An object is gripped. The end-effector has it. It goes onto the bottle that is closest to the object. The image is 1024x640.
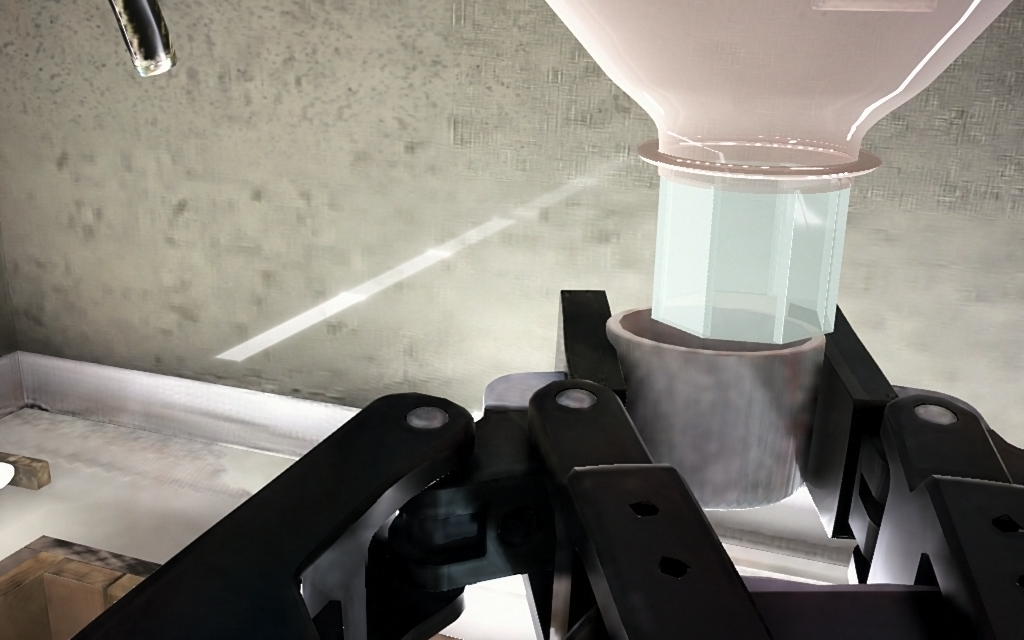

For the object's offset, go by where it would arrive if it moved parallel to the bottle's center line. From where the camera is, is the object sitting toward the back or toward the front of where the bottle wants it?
back

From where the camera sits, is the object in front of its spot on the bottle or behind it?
behind

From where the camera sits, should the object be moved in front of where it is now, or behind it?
in front

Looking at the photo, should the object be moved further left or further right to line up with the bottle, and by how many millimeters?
Further right, 3.5 mm

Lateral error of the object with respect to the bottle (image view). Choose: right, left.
Left

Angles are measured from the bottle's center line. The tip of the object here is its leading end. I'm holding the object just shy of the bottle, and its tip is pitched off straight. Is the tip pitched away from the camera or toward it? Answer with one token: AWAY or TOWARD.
AWAY
